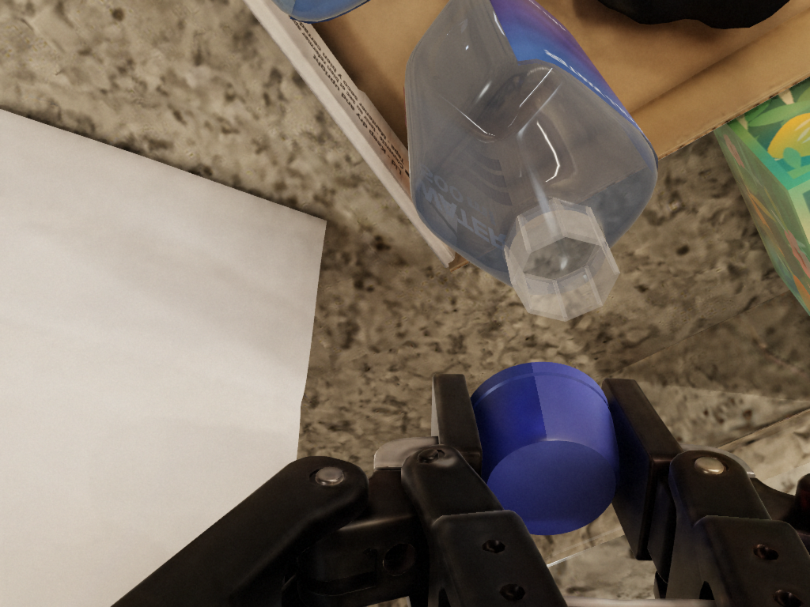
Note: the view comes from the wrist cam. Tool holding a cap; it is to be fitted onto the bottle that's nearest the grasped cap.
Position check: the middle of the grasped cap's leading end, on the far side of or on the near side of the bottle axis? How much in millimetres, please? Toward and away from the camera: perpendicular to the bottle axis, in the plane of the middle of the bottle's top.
far side, 10.5 mm

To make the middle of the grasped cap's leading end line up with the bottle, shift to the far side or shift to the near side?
near side

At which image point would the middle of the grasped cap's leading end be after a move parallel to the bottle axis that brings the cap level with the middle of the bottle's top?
(516, 325)

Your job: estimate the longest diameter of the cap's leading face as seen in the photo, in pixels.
146 px

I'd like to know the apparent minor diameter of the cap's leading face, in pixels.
112 px

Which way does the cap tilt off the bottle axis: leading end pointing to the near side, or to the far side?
far side

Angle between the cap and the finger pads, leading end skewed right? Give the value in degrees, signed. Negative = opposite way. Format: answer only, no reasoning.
0

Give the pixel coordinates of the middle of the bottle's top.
(565, 278)

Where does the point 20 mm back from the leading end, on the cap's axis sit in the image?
(549, 484)

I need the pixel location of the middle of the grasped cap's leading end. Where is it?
(535, 418)

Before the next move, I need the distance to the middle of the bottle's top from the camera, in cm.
18.8 cm

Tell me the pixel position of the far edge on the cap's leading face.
(549, 470)

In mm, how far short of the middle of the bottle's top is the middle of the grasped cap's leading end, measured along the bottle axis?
33.9 mm

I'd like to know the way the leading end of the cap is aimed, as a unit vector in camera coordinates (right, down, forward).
[0.01, -0.51, 0.86]

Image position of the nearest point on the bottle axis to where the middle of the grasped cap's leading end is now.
(594, 367)

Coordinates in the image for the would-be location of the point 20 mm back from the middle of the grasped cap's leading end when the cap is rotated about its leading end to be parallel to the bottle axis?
(549, 489)
